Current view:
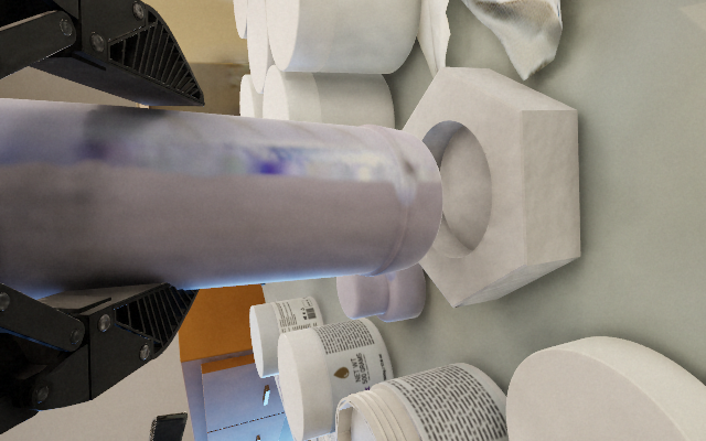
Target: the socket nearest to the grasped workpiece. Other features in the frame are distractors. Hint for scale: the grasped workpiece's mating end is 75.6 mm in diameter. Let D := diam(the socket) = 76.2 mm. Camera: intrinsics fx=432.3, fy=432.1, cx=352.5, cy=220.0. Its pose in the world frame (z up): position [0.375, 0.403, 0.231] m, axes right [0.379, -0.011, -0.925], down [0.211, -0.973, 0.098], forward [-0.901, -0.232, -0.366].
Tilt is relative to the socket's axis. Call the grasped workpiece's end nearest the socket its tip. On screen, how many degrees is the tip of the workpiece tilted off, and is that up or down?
4°, down
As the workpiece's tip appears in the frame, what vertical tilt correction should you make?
Tip tilted up
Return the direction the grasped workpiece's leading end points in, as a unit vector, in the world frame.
[-0.14, -0.10, -0.98]
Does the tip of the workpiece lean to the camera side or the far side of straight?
It leans to the far side, by 9°.
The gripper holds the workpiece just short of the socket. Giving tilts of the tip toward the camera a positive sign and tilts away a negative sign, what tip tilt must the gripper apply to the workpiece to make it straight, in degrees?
+9°
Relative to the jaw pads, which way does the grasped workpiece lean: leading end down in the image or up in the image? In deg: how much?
0°
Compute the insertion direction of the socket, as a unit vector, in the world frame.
[0.00, 0.00, -1.00]
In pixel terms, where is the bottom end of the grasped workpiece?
(401, 200)
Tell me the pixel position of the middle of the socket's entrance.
(446, 190)
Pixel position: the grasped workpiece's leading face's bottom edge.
(403, 264)
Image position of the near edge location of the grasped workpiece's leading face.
(445, 198)
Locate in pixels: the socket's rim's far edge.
(412, 193)
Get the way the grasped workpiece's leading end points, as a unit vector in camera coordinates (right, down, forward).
[0.86, -0.03, 0.51]
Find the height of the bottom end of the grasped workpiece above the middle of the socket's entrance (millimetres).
29 mm
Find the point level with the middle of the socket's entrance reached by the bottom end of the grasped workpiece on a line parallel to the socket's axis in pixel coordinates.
(446, 196)
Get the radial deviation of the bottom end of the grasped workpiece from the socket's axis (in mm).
4 mm
